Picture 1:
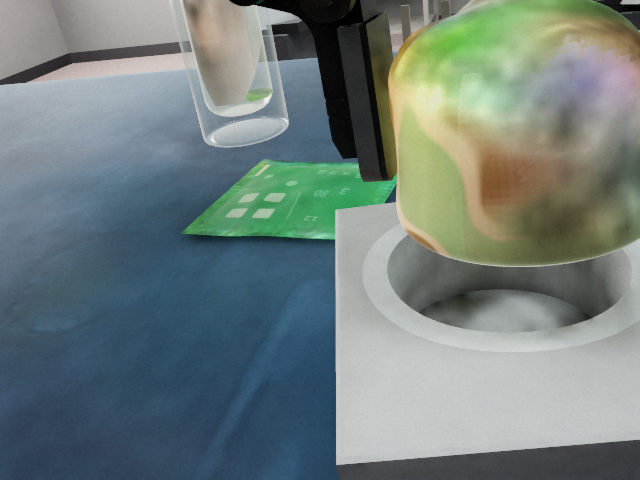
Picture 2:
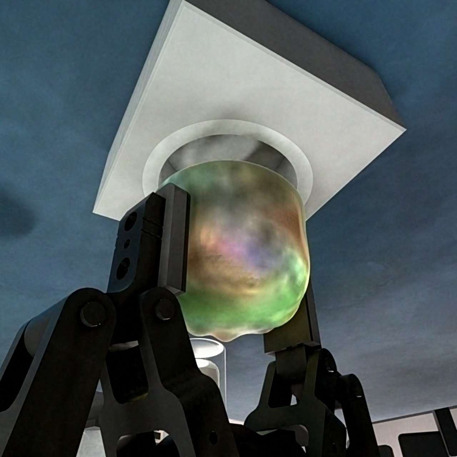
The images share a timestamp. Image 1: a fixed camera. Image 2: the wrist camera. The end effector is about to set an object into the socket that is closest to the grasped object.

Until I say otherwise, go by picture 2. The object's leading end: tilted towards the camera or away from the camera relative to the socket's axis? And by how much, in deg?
Towards, 4°
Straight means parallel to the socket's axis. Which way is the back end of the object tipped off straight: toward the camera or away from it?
The back end is tipped away from the camera.
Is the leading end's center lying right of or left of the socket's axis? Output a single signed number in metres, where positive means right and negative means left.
-0.0009
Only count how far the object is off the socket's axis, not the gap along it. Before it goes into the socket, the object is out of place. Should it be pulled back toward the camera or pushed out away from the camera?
Pushed out
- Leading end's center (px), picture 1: [523, 210]
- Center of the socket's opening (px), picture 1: [502, 261]
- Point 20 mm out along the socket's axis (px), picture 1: [502, 195]
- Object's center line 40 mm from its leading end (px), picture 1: [517, 46]
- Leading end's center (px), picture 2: [226, 209]
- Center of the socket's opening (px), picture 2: [227, 190]
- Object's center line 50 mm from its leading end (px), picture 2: [229, 326]
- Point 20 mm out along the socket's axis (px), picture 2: [228, 223]
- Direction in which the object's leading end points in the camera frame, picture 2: [-0.02, -0.82, 0.57]
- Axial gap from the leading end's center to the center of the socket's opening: 0.0176 m
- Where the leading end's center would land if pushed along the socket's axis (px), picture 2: [225, 179]
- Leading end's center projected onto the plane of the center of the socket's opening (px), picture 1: [522, 269]
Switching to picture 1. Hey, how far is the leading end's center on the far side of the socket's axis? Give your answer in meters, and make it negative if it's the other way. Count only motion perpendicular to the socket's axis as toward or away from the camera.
-0.0039
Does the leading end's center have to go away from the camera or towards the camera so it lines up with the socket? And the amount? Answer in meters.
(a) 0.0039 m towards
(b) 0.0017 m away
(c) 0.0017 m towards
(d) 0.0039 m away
d
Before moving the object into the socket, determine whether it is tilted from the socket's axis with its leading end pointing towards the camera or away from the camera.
Towards
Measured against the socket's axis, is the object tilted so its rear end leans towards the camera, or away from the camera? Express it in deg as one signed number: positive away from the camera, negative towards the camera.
3
